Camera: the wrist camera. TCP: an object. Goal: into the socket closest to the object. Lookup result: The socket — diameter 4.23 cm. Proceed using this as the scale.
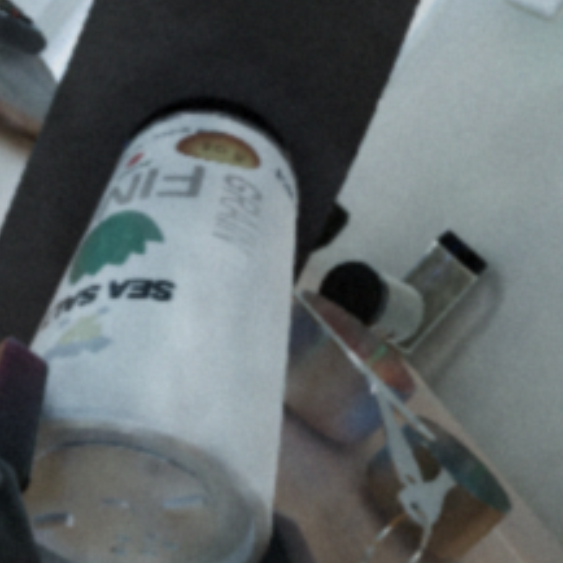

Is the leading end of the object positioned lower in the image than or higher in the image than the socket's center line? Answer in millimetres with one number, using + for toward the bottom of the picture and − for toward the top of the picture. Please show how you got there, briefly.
Leading end at [205, 194], socket at [204, 185]
Gap along the axis ≈ 11.1 mm
Pushed straight in, it lands at [205, 183]
Its miss has a component of 2.6 px toward the top of the picture
Scale that way ≈ 4.13 px/mm
Offset = 2.6 / 4.13 = 0.6 mm
=> -0.6

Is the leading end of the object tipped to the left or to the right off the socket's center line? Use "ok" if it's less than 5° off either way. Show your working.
Leading end at [205, 194]
50 mm back along its center line: [167, 337]
If it were straight, that would be at [205, 265]
The difference has a component of 35.8 px to the left
At about 6.04 px/mm, that's 35.8 / 6.04 = 5.9 mm
Its rear end leans asin(5.9 / 50) = 7° that way, so its leading end points to the right
=> Right

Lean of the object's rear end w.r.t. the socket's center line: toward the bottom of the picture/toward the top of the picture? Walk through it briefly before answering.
Leading end at [205, 194]
50 mm back along its center line: [167, 337]
If it were straight, that would be at [205, 265]
The difference has a component of 78.0 px toward the bottom of the picture
At about 5.53 px/mm, that's 78.0 / 5.53 = 14.1 mm
Its rear end leans asin(14.1 / 50) = 16° that way, so its leading end points toward the top of the picture
=> Down

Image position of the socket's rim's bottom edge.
[202, 270]

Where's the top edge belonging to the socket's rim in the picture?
[206, 96]
